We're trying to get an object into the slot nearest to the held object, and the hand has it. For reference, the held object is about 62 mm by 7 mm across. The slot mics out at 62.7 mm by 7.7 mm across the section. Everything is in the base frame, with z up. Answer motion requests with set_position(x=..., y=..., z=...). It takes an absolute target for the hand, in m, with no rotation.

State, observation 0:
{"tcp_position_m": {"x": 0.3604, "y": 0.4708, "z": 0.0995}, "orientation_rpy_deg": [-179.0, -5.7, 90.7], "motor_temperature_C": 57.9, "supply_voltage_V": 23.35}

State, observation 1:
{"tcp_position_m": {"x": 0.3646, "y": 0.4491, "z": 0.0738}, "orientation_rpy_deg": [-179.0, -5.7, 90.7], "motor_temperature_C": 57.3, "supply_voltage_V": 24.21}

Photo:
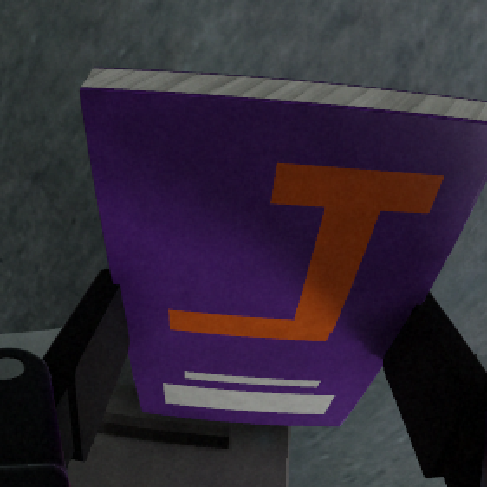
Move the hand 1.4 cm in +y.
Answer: set_position(x=0.3646, y=0.4631, z=0.0738)

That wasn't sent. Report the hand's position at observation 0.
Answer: {"x": 0.3604, "y": 0.4708, "z": 0.0995}

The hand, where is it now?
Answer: {"x": 0.3646, "y": 0.4491, "z": 0.0738}
